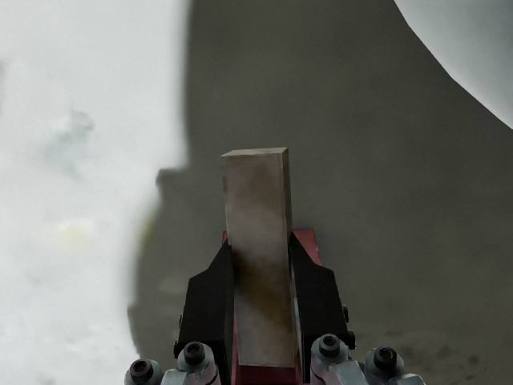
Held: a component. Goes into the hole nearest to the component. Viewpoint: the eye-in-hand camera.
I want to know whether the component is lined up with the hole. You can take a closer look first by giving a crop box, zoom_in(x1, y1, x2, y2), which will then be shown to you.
zoom_in(140, 115, 410, 385)
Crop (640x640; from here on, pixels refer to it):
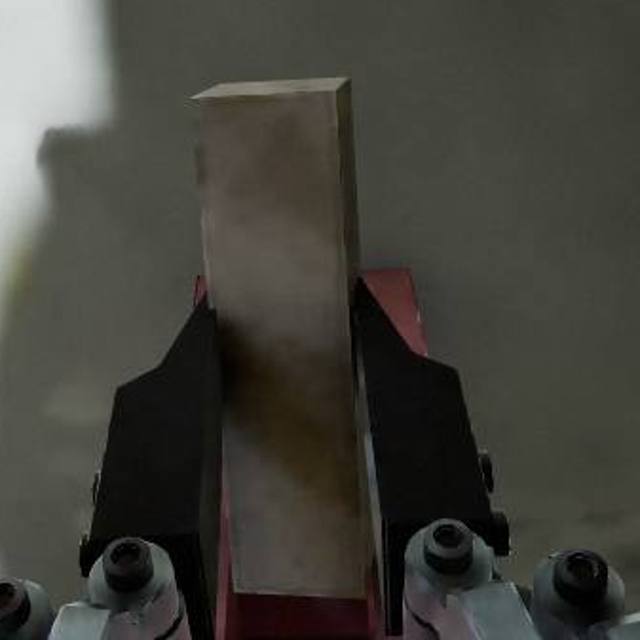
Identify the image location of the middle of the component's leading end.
(307, 563)
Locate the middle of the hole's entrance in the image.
(299, 584)
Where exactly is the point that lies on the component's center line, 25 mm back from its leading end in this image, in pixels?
(298, 431)
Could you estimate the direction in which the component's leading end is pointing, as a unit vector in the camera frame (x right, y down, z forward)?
[0.07, 0.98, 0.20]
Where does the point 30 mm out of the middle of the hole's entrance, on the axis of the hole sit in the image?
(292, 458)
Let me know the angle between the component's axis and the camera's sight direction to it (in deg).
57
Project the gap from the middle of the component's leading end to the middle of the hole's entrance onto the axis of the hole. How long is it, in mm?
4.4 mm
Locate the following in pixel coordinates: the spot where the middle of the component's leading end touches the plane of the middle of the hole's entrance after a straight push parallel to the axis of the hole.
(308, 581)
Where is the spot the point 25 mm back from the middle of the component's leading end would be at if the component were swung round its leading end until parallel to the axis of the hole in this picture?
(302, 457)
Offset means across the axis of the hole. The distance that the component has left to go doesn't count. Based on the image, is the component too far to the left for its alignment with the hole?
No
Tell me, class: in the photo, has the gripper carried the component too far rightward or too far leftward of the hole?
It has carried it too far rightward.
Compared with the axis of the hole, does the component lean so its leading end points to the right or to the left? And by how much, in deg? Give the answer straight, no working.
1° right
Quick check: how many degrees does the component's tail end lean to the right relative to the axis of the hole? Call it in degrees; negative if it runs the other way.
-1
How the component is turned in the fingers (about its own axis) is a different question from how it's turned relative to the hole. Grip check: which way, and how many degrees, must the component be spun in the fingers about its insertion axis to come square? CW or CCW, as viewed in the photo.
CCW 10°
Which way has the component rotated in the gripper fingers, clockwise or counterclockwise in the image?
Clockwise
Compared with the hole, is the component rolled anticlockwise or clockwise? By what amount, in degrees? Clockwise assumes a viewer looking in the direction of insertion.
9° clockwise
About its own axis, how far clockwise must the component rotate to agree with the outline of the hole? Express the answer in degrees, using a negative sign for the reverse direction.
-9
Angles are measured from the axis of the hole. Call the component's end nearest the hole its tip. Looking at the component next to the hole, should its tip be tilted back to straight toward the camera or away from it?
Its tip should be tilted back away from the camera.
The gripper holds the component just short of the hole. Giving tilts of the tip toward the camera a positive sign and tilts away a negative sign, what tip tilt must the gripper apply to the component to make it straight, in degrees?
-17°
